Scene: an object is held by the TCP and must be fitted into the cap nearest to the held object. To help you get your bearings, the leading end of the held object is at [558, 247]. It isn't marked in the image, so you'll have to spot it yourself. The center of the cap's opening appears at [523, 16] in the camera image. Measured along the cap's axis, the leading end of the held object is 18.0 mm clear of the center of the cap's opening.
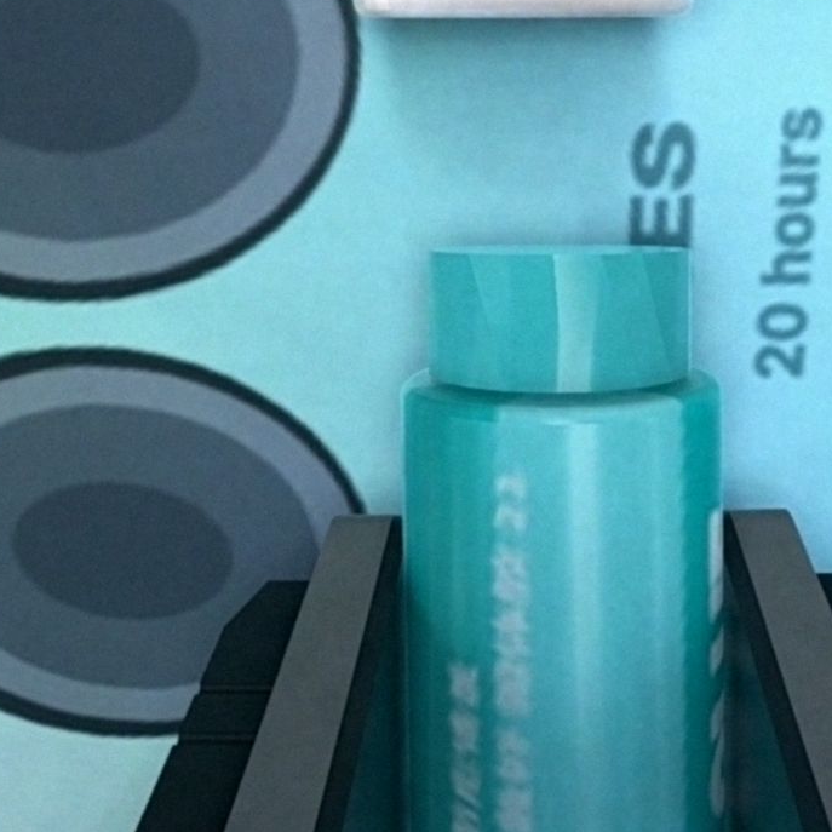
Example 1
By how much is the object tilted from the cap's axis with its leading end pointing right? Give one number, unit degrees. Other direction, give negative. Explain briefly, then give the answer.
Leading end at [558, 247]
30 mm back along its center line: [563, 618]
If it were straight, that would be at [558, 579]
The difference has a component of 3.1 px right
At about 11.88 px/mm, that's 3.1 / 11.88 = 0.3 mm
Its rear end leans asin(0.3 / 30) = 1° that way, so its leading end points left
So: -1

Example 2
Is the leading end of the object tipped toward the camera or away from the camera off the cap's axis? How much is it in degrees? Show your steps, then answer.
Leading end at [558, 247]
30 mm back along its center line: [563, 618]
If it were straight, that would be at [558, 579]
The difference has a component of 45.0 px toward the camera
At about 7.29 px/mm, that's 45.0 / 7.29 = 6.2 mm
Its rear end leans asin(6.2 / 30) = 12° that way, so its leading end points away from the camera
So: away, 12 deg

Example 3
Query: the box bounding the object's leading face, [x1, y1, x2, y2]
[427, 242, 690, 254]

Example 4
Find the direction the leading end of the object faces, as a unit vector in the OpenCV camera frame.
[-0.01, -1.00, -0.03]

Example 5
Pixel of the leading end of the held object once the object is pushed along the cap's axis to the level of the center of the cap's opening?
[558, 16]
